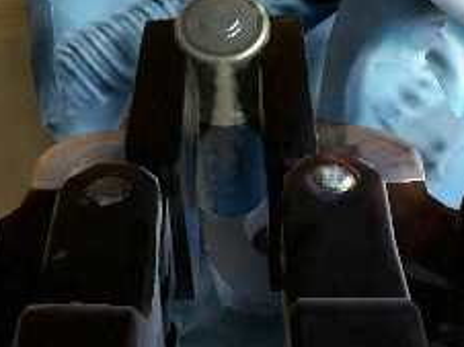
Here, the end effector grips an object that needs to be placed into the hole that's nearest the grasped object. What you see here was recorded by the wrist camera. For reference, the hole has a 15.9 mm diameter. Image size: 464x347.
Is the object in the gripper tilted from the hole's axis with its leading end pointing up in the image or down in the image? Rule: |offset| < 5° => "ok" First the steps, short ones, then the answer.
Leading end at [230, 185]
50 mm back along its center line: [221, 17]
If it were straight, that would be at [217, 82]
The difference has a component of 67.3 px up in the image
At about 6.56 px/mm, that's 67.3 / 6.56 = 10.3 mm
Its back end leans asin(10.3 / 50) = 12° that way, so its leading end points down in the image
Answer: Down

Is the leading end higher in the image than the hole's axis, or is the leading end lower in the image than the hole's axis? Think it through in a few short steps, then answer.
Leading end at [230, 185], hole at [283, 223]
Gap along the axis ≈ 33.0 mm
Pushed straight in, it lands at [235, 230]
Its miss has a component of 5.6 px down in the image
Scale that way ≈ 4.8 px/mm
Offset = 5.6 / 4.8 = 1.2 mm
Answer: Lower

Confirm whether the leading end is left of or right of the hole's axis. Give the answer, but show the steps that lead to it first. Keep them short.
Leading end at [230, 185], hole at [283, 223]
Gap along the axis ≈ 33.0 mm
Pushed straight in, it lands at [235, 230]
Its miss has a component of 47.9 px left
Scale that way ≈ 4.79 px/mm
Offset = 47.9 / 4.79 = 10.0 mm
Answer: Left
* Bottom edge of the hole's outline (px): [285, 262]
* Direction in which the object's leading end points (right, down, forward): [0.06, 0.65, 0.76]
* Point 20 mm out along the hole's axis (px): [284, 197]
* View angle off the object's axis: 28°
